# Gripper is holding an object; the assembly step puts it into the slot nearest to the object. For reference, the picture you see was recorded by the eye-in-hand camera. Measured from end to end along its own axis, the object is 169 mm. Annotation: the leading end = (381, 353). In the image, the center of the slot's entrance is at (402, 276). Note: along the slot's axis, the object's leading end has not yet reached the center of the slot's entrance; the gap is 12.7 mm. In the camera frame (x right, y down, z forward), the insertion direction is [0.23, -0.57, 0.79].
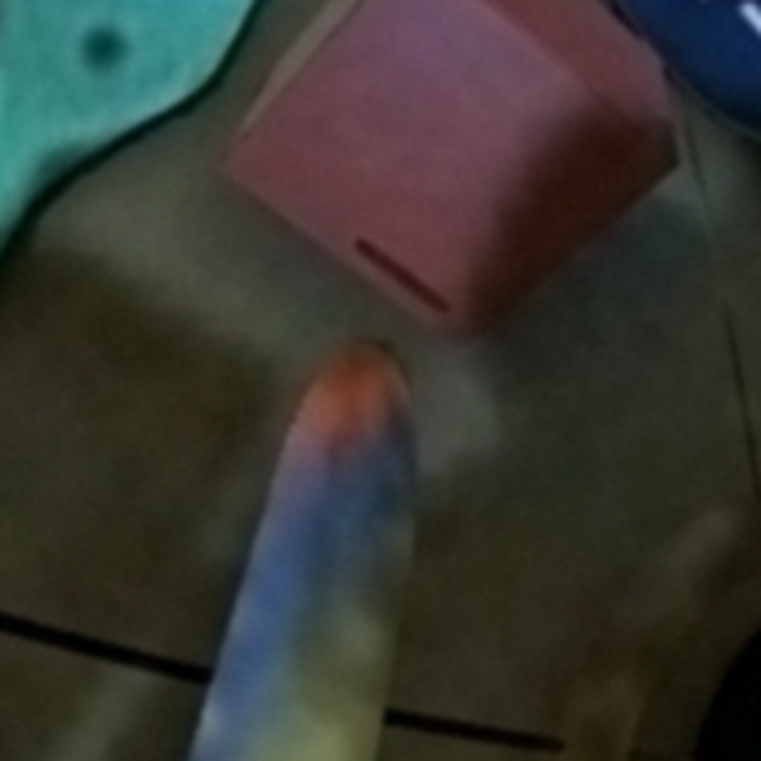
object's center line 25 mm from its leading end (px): (346, 502)
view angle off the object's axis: 40°
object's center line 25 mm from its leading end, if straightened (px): (342, 502)
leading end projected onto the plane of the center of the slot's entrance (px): (396, 293)

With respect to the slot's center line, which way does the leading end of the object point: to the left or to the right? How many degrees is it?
1° left

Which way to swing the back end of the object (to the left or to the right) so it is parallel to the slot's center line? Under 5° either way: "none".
none

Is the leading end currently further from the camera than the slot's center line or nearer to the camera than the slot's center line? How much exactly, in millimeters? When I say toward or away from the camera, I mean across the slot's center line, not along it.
3 mm further

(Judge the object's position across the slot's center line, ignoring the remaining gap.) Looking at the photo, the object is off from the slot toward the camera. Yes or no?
No
